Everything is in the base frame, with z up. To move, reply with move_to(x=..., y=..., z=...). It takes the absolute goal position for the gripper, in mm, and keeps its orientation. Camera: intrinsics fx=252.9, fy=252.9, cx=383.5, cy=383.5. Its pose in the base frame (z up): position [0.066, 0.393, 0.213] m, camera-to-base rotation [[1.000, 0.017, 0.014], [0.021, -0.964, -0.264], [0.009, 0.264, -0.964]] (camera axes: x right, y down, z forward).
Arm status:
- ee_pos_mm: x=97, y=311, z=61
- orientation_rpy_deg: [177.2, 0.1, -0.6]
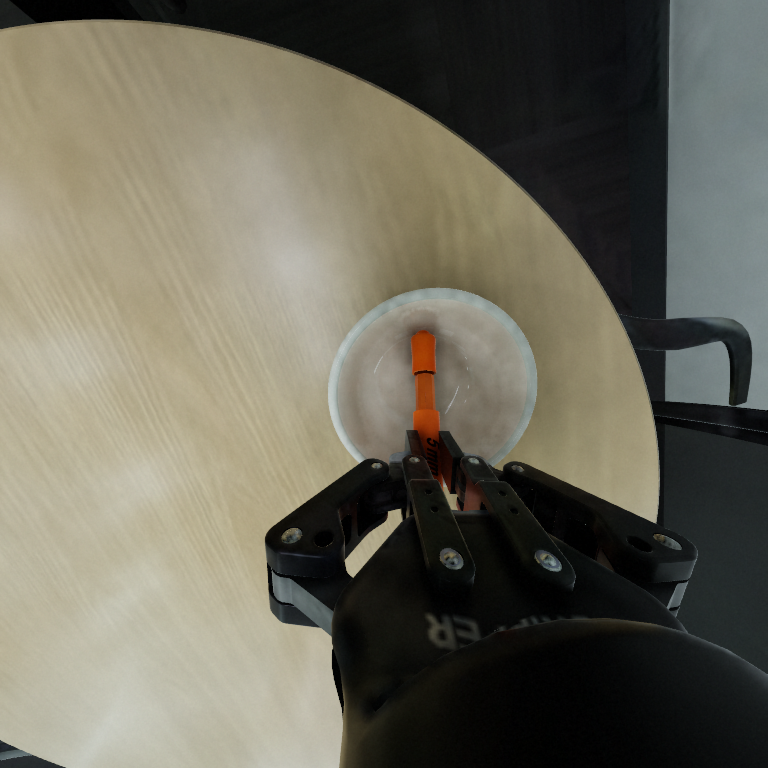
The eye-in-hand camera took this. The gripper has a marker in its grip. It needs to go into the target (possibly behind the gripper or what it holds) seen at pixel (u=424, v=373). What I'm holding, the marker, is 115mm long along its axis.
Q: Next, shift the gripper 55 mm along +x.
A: move_to(x=152, y=311, z=61)

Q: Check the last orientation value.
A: [177.2, 0.1, -0.6]
